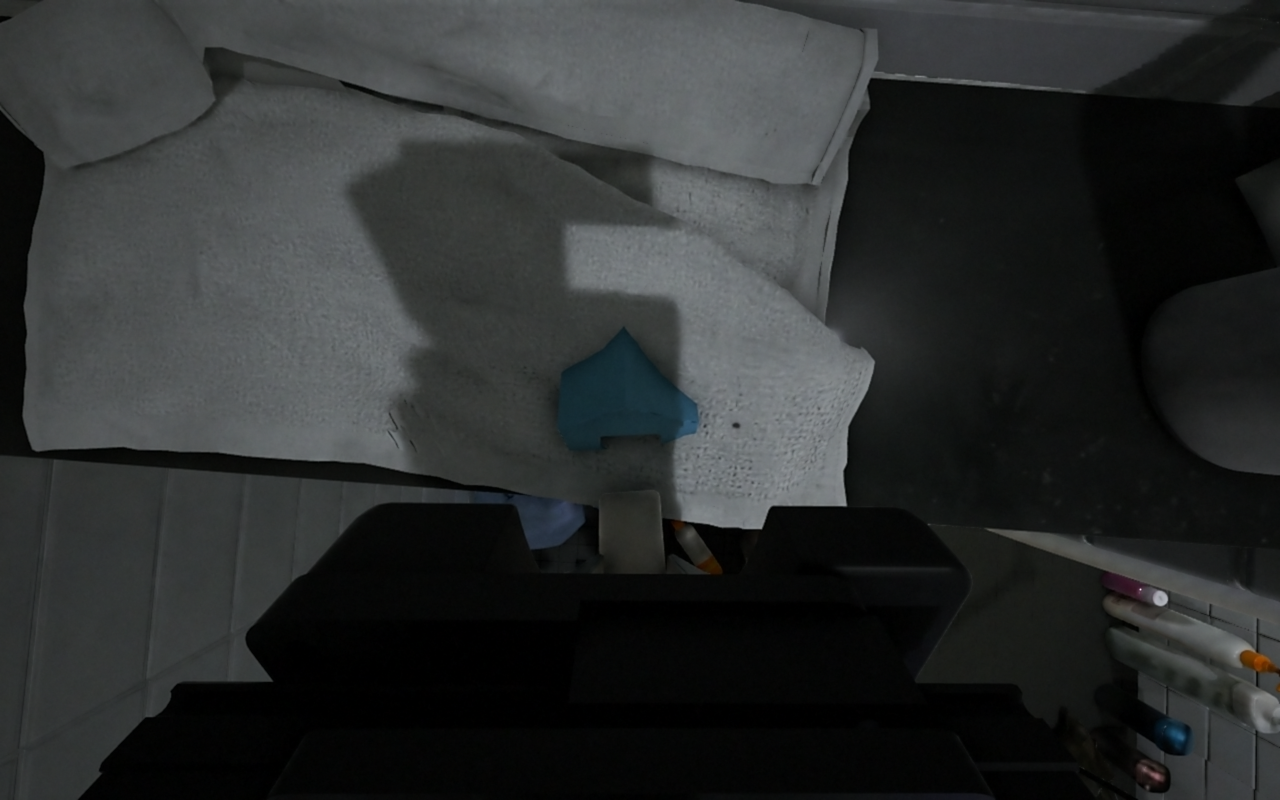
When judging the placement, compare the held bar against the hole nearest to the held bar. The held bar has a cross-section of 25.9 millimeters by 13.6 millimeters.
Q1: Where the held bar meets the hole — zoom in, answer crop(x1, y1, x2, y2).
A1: crop(510, 390, 720, 600)
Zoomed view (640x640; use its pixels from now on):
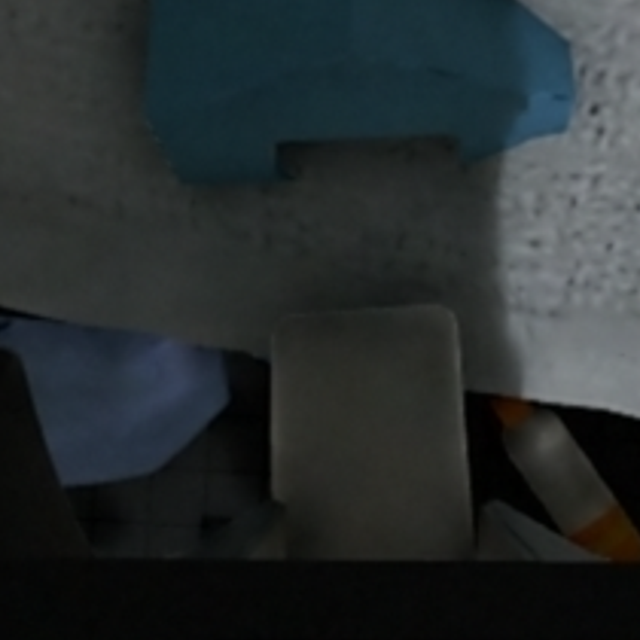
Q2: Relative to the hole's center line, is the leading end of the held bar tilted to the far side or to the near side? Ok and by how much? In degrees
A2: 2.2° to the far side
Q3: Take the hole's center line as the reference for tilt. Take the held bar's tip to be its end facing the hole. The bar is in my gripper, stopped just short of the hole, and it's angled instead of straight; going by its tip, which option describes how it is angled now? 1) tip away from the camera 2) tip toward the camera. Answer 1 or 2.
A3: 1
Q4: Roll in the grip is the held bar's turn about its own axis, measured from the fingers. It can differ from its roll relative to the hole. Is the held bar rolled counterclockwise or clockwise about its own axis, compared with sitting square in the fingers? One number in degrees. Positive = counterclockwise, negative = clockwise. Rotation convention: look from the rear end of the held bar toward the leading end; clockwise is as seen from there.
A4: 6.1
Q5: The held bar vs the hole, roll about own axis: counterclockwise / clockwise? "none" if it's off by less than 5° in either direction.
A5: none
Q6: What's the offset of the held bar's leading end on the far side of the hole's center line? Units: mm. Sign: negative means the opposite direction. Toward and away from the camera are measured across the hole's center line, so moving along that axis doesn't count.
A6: 6.3
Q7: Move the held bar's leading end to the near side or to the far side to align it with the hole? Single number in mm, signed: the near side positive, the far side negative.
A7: 6.3
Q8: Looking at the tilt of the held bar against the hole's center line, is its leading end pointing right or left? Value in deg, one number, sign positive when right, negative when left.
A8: -1.2
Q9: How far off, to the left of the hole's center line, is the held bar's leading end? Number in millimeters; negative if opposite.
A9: 0.5
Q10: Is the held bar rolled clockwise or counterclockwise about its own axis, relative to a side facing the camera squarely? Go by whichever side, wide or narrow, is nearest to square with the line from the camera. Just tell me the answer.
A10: counterclockwise
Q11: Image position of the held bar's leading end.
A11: [366, 317]
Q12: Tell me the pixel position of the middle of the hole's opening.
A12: [365, 158]
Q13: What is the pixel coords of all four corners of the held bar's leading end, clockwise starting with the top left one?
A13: [272, 311], [449, 297], [453, 323], [287, 336]
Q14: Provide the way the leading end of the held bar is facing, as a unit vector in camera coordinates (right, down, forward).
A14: [-0.06, -0.86, 0.50]
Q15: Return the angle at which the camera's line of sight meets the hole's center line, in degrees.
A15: 68.1
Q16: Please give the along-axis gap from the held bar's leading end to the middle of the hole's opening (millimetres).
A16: 21.7
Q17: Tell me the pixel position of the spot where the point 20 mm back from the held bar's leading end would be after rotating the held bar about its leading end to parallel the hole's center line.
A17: [369, 466]
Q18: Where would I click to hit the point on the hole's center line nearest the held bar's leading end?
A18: [369, 305]
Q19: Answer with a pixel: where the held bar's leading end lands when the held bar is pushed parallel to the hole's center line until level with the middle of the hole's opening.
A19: [362, 174]
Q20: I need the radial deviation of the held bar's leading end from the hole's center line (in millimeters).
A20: 6.4
